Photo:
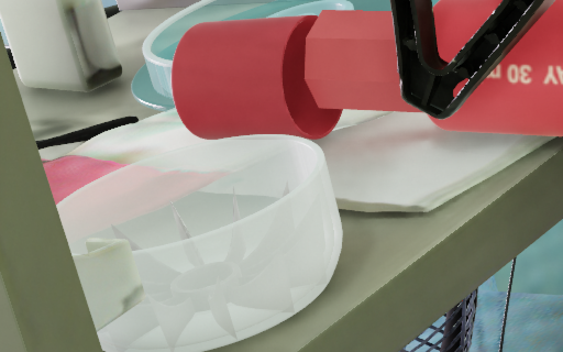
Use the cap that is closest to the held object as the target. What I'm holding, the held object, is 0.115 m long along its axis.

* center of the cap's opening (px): [314, 77]
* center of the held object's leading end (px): [331, 59]
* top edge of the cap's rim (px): [312, 18]
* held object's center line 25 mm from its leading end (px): [411, 61]
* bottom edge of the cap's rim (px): [316, 136]
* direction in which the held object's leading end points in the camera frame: [-0.84, -0.06, 0.54]
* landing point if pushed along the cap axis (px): [317, 59]
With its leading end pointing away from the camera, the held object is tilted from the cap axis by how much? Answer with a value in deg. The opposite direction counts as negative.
0
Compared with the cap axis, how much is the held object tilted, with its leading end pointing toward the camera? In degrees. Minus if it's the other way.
0
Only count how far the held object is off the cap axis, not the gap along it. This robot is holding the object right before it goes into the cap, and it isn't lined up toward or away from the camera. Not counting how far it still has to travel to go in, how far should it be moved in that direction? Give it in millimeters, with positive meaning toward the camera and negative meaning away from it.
+1.8 mm
